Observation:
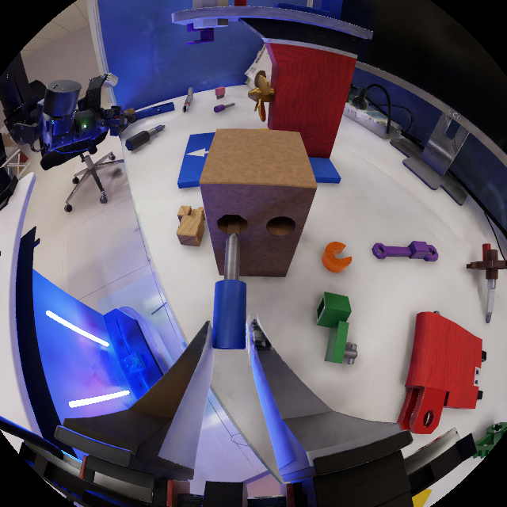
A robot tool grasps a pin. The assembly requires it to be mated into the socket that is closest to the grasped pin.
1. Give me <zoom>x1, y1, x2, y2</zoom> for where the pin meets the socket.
<zoom>140, 170, 330, 360</zoom>
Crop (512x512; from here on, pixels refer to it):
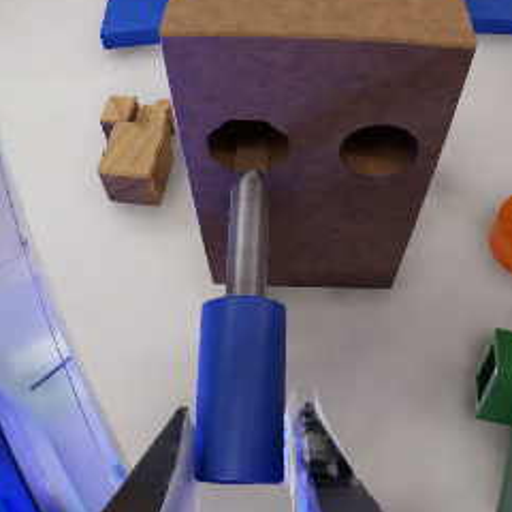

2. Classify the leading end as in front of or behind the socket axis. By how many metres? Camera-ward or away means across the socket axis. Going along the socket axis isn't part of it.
0.005 m behind

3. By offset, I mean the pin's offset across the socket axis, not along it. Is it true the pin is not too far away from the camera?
No

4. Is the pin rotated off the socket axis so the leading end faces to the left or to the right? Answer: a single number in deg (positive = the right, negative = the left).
-1.4

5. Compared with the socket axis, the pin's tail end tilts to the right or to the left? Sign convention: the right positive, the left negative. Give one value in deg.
1.4

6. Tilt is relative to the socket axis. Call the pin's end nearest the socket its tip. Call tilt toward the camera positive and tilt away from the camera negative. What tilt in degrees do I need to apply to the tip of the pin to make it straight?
-7.1°

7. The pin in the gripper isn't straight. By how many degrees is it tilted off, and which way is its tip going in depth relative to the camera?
7.1°, tip toward the camera

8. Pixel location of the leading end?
[251, 173]

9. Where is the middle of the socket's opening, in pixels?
[248, 147]

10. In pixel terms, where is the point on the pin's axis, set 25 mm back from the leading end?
[246, 285]

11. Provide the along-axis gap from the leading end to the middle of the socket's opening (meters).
0.003

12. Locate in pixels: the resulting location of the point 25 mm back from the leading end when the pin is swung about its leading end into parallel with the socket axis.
[243, 279]

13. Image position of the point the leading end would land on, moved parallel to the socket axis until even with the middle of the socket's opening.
[252, 163]
